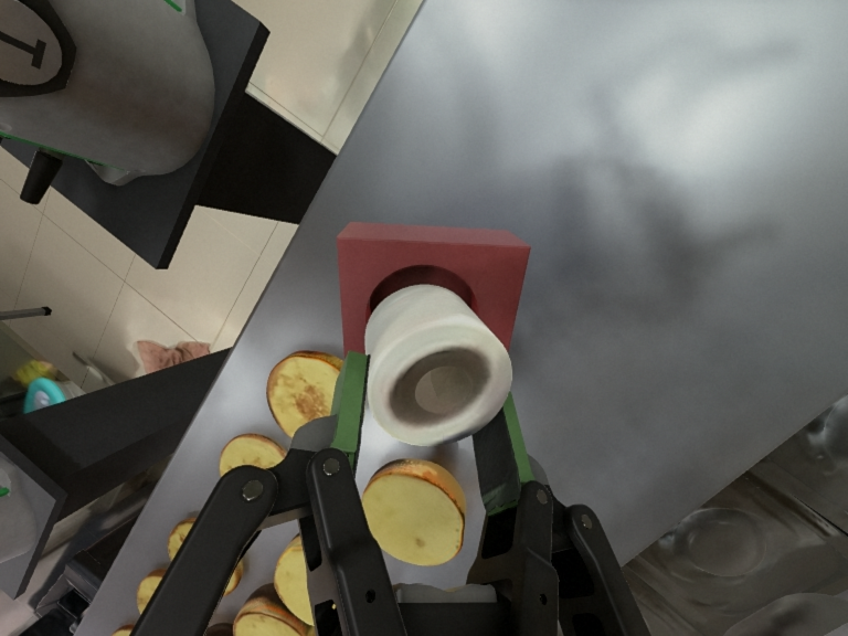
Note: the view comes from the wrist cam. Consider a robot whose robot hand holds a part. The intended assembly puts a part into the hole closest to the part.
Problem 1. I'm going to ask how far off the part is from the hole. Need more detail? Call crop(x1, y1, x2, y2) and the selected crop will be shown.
crop(340, 270, 550, 480)
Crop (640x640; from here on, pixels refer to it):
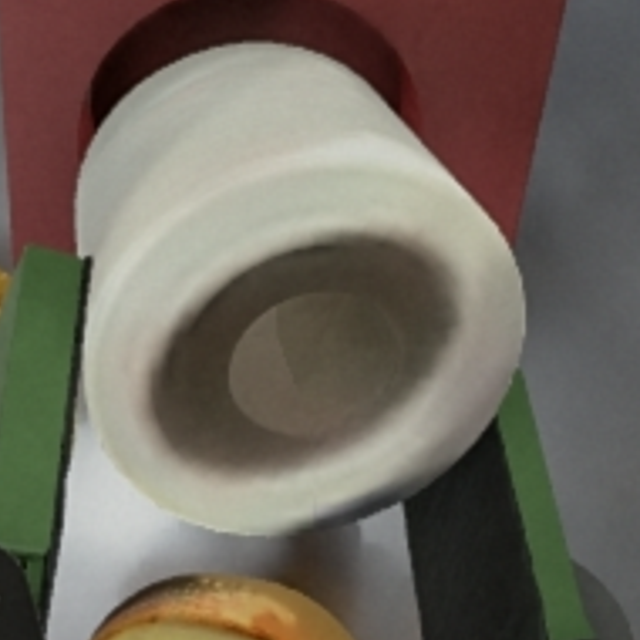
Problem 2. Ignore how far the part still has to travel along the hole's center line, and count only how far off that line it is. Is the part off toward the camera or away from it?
away
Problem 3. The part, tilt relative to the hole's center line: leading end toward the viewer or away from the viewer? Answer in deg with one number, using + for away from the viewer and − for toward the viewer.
3
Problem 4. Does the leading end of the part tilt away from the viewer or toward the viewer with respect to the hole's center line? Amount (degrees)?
away, 3°
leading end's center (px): (246, 203)
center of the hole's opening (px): (251, 149)
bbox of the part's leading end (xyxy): [75, 41, 407, 344]
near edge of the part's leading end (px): (230, 42)
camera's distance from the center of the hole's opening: 16.8 cm
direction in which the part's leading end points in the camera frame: [-0.19, -0.39, 0.90]
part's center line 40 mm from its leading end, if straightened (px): (258, 355)
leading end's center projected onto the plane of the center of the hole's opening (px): (244, 178)
